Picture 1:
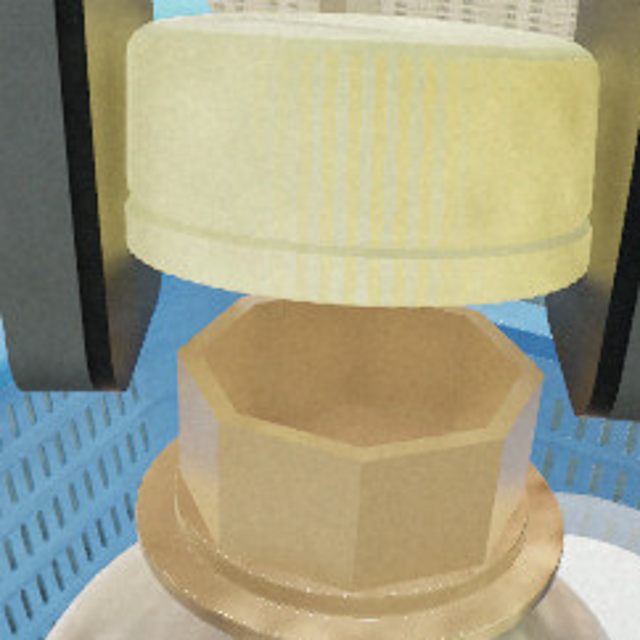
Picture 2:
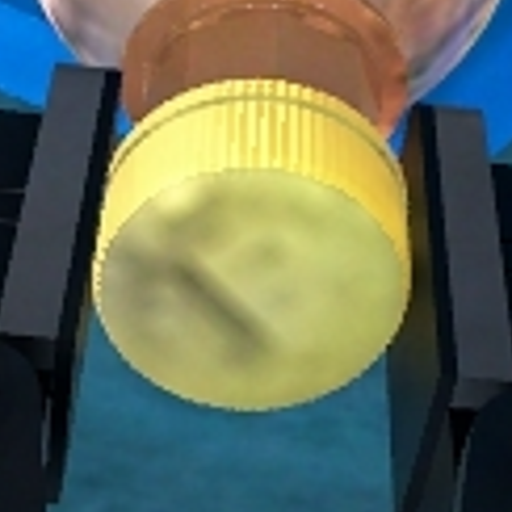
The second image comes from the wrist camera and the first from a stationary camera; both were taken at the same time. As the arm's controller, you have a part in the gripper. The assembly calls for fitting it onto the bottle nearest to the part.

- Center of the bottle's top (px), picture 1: (360, 360)
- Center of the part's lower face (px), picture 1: (357, 239)
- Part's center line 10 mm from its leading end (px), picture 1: (364, 90)
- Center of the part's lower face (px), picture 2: (255, 207)
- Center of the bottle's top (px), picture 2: (261, 164)
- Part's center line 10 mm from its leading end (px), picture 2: (254, 269)
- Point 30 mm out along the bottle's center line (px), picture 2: (256, 394)
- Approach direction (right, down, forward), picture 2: [-0.03, -0.60, 0.80]
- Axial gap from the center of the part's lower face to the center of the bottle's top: 0.008 m
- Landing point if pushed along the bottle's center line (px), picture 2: (256, 151)
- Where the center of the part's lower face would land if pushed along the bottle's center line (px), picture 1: (350, 347)

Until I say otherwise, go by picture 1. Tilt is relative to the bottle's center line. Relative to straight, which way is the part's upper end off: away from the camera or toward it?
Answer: Its upper end is off away from the camera.

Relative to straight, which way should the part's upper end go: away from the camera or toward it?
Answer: Its upper end should go toward the camera.

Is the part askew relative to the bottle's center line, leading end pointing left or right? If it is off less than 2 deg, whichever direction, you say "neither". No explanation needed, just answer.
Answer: neither

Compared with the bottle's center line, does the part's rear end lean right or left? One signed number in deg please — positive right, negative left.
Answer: -1

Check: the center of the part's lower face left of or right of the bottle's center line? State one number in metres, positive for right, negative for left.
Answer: -0.001

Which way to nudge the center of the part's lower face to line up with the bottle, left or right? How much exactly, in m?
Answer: Right, 0.001 m

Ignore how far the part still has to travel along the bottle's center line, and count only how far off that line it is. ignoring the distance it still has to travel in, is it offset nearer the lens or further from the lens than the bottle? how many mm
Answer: further from the lens, 2 mm

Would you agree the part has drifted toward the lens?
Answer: No

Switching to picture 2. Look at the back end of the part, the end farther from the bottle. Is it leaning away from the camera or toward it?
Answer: Toward it

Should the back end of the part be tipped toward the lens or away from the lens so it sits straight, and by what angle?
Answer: Away from the lens, 9°

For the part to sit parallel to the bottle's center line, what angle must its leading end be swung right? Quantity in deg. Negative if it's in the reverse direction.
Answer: 0
